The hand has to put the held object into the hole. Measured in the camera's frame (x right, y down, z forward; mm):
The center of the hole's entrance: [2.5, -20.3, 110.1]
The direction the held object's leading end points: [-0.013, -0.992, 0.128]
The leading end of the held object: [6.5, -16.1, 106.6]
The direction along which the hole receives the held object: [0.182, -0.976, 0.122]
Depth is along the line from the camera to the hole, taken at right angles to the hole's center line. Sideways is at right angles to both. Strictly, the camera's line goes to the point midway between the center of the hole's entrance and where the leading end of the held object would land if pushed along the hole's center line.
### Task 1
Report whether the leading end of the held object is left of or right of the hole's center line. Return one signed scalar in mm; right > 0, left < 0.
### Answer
5
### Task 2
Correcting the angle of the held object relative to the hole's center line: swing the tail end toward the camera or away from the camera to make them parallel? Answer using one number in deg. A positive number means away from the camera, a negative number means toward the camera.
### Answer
0
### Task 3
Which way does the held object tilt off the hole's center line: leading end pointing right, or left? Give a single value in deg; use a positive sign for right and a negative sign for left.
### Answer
-11
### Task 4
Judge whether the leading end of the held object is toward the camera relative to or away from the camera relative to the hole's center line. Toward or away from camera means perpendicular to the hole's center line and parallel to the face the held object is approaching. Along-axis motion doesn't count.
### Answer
toward
